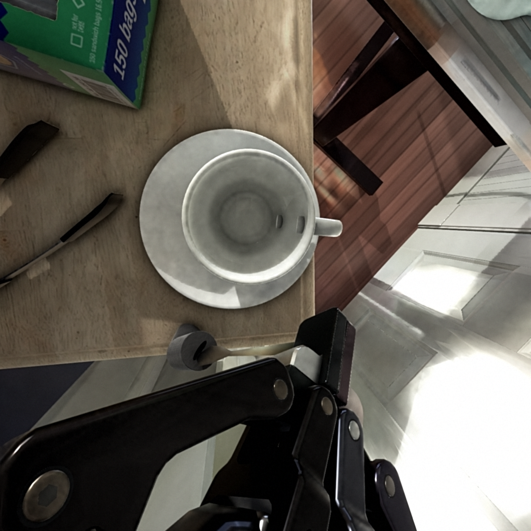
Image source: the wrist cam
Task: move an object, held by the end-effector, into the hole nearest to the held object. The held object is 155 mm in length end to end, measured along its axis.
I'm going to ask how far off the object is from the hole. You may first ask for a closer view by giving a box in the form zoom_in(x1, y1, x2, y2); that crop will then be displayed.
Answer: zoom_in(160, 290, 260, 390)
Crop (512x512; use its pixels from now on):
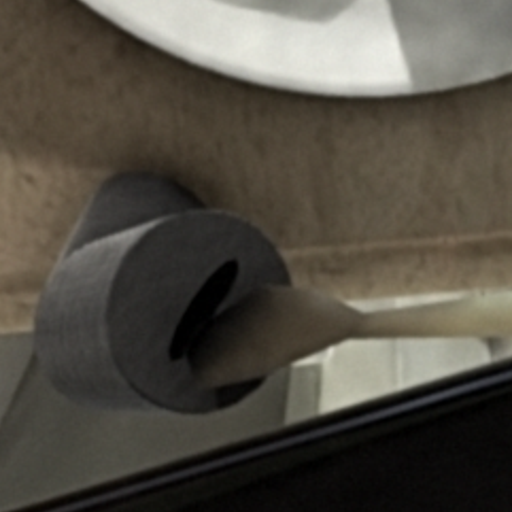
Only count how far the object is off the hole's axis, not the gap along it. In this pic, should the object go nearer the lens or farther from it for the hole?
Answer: Farther
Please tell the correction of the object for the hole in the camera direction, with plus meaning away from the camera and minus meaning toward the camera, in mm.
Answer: +2.9 mm
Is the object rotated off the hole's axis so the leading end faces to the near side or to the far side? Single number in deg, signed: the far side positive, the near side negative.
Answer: 0.5
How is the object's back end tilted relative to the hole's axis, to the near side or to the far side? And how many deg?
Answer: near side, 0.5 degrees
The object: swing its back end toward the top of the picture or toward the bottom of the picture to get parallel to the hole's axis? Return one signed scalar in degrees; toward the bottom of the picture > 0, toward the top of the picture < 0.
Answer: -0.5
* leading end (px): (199, 339)
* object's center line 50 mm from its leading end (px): (319, 329)
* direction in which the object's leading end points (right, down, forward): [-0.53, 0.29, 0.80]
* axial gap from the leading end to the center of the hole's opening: 4.8 mm
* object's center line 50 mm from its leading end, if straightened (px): (322, 325)
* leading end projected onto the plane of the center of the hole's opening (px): (189, 340)
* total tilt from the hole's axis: 0.7 degrees
